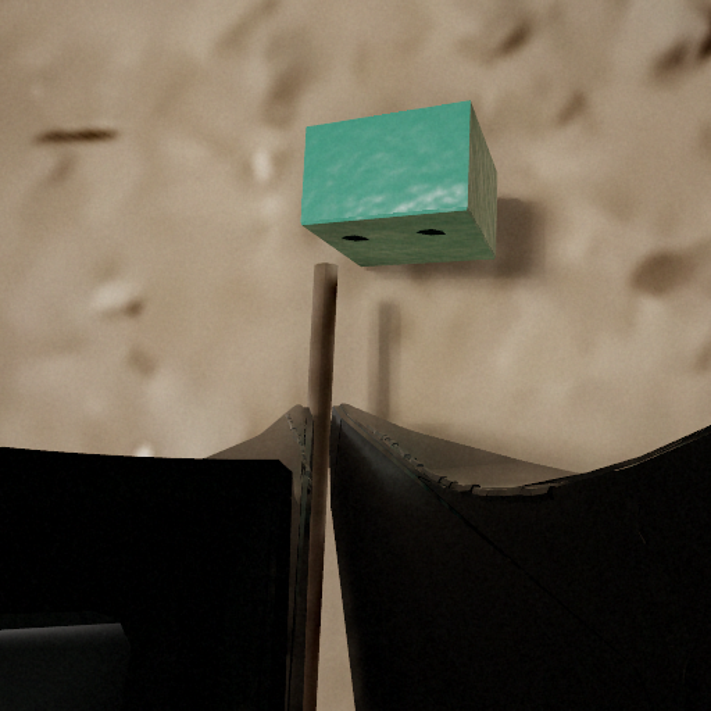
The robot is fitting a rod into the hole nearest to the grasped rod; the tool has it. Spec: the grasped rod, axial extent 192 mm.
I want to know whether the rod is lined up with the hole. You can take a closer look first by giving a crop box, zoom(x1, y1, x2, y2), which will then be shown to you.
zoom(220, 150, 460, 390)
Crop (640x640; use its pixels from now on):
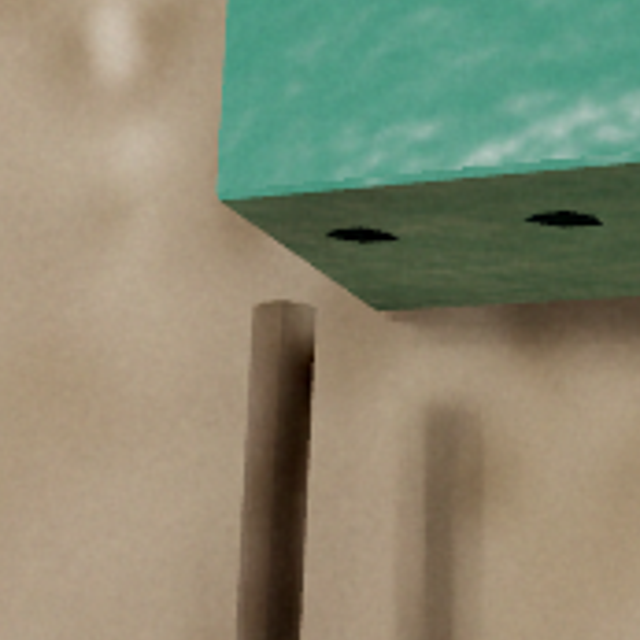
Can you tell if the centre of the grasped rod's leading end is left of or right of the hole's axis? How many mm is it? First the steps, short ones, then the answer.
Leading end at x=286, y=305, hole at x=358, y=235
Gap along the axis ≈ 5.5 mm
Pushed straight in, it lands at x=290, y=232
Its miss has a component of 67.9 px left
Scale that way ≈ 13.44 px/mm
Offset = 67.9 / 13.44 = 5.1 mm
=> 5.1 mm left
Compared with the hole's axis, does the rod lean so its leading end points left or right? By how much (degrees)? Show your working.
Leading end at x=286, y=305
20 mm back along its center line: x=271, y=573
If it were straight, that would be at x=272, y=573
The difference has a component of 0.7 px left
At about 13.75 px/mm, that's 0.7 / 13.75 = 0.1 mm
Its tail end leans asin(0.1 / 20) = 0° that way
=> 0°
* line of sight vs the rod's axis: 76°
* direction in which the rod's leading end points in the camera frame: [0.05, -0.99, 0.10]
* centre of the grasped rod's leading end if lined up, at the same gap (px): x=354, y=307
